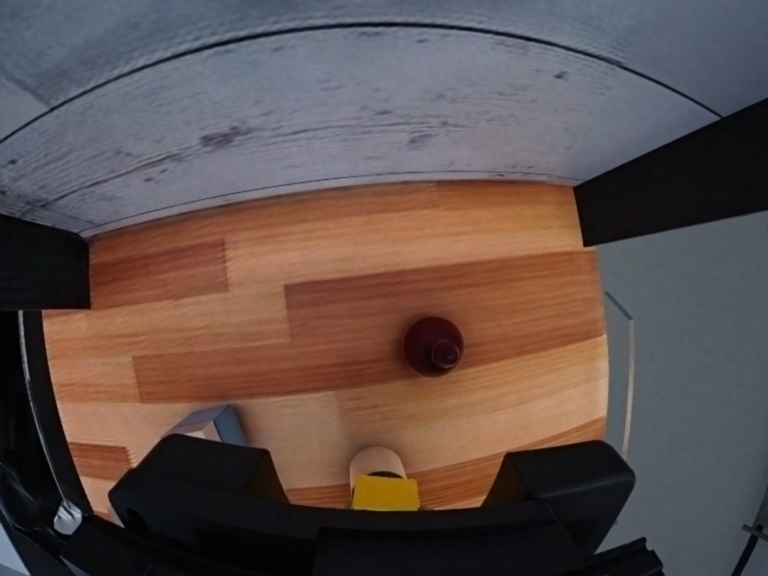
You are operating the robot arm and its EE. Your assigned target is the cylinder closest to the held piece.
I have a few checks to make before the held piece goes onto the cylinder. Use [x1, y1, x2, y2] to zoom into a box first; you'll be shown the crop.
[320, 440, 440, 560]
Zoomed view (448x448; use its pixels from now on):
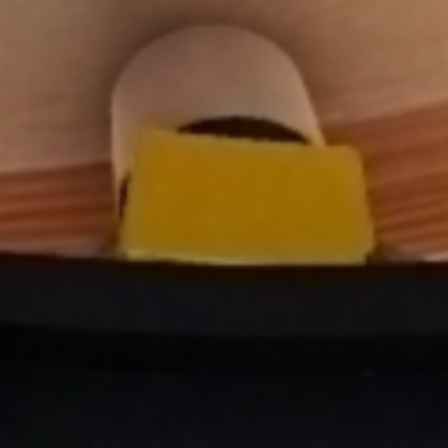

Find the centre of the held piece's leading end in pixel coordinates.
(236, 228)

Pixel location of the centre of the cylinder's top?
(228, 205)

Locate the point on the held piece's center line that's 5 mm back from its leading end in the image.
(236, 248)

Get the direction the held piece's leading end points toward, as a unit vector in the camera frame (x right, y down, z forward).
[0.00, 0.04, 1.00]

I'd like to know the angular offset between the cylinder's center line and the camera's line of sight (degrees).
34°

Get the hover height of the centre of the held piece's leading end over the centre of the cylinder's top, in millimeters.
6.5 mm

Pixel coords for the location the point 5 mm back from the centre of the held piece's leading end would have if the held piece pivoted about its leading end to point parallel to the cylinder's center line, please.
(240, 249)

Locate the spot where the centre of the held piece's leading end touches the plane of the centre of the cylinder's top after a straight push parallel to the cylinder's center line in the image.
(231, 202)

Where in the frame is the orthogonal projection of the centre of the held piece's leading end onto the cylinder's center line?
(233, 231)

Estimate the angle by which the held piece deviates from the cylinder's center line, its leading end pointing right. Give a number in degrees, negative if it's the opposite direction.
7

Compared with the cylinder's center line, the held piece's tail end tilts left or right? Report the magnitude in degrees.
left, 7°

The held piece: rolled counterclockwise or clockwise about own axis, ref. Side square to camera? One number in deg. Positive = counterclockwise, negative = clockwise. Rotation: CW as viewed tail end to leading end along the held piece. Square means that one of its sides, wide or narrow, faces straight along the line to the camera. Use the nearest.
-6
